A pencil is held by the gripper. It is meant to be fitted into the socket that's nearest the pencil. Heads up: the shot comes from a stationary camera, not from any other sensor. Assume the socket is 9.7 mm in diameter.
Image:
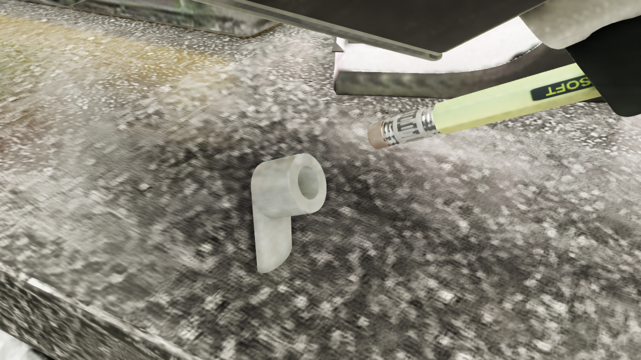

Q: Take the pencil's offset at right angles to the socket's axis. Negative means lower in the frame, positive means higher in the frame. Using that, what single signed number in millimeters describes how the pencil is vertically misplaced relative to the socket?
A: +9 mm

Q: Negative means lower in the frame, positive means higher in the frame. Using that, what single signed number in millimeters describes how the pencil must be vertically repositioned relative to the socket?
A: -9 mm

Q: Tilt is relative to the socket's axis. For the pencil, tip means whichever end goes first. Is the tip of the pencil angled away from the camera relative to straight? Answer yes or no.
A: yes
